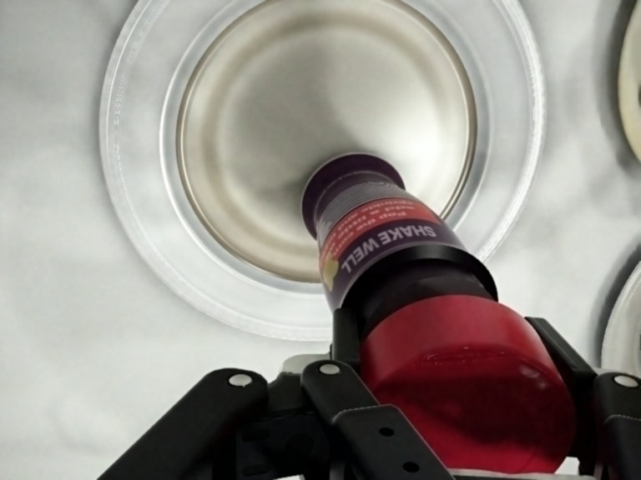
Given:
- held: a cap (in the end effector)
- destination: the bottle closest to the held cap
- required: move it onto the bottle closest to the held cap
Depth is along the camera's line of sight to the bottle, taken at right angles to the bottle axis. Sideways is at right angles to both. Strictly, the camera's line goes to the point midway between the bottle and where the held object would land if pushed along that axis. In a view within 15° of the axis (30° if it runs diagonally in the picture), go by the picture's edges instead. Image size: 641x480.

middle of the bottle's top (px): (431, 341)
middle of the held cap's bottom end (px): (448, 376)
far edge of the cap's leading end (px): (483, 440)
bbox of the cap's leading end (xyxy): [353, 294, 546, 447]
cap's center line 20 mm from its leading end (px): (464, 432)
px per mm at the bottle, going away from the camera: 2.7
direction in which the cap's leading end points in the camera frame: [0.03, -0.42, 0.91]
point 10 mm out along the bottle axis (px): (444, 362)
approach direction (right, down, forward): [-0.15, -0.43, 0.89]

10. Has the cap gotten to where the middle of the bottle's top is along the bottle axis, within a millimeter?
no
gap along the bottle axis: 15 mm
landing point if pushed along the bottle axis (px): (429, 342)

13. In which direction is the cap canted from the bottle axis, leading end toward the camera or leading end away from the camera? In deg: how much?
away, 5.8°

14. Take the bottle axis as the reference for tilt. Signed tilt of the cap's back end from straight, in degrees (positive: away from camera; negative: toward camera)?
-5.8°

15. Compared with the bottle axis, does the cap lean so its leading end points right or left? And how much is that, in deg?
right, 8.9°

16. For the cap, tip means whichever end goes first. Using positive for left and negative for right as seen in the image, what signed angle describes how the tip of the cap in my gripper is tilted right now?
-8.9°

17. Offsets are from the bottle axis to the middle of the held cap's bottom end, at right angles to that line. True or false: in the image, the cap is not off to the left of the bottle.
False

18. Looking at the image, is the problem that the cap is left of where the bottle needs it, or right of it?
It's left of it.
